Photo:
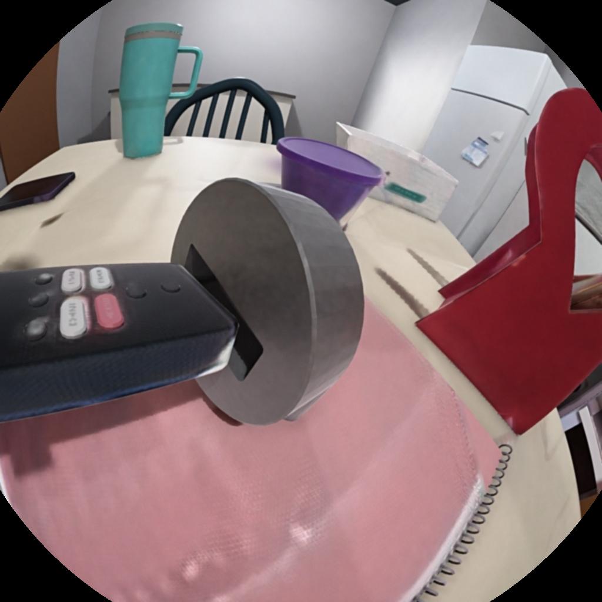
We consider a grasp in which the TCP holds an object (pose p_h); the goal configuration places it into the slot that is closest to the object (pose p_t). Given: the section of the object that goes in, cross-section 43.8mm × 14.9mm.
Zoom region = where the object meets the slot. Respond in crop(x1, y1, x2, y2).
crop(0, 100, 360, 460)
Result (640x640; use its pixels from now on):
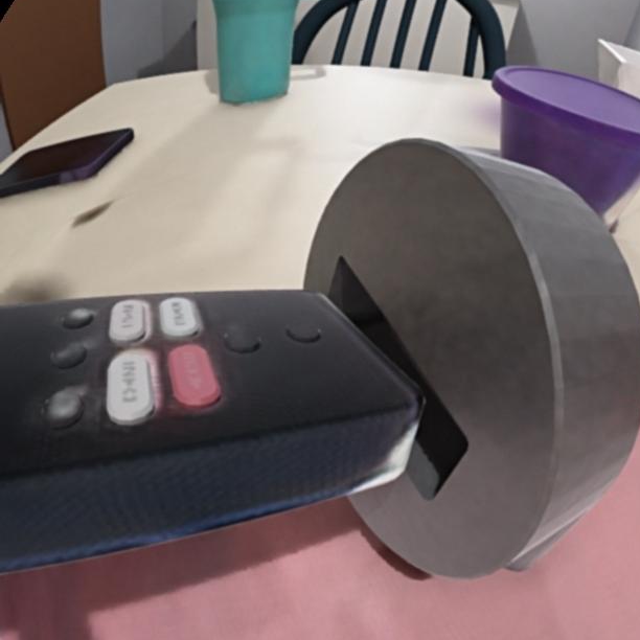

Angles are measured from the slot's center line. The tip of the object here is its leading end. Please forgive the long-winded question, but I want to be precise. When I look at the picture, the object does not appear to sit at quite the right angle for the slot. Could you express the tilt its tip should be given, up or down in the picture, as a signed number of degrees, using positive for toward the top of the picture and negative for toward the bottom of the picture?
+2°

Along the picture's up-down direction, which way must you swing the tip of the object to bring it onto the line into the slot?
Upward

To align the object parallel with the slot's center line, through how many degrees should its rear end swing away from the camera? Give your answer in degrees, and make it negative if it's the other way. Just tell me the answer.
1

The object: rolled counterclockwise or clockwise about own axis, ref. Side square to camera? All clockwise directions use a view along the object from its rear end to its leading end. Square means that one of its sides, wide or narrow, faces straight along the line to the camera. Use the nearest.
Clockwise

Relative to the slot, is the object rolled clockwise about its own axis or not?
No

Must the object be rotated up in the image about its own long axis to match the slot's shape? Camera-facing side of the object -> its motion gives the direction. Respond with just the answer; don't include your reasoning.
No

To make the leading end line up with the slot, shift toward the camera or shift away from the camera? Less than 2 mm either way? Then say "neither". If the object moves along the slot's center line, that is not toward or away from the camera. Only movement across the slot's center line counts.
neither

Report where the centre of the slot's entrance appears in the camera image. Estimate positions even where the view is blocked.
(377, 369)

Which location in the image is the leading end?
(359, 368)

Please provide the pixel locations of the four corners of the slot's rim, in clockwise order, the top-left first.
(341, 249), (473, 440), (430, 509), (320, 324)

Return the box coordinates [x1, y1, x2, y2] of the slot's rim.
[320, 249, 473, 509]

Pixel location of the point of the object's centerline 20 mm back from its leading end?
(248, 382)

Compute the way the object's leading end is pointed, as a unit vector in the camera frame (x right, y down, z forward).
[0.63, -0.09, 0.77]

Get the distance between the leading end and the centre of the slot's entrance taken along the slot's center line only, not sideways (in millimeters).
3.5

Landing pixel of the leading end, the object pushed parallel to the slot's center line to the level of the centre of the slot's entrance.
(376, 366)
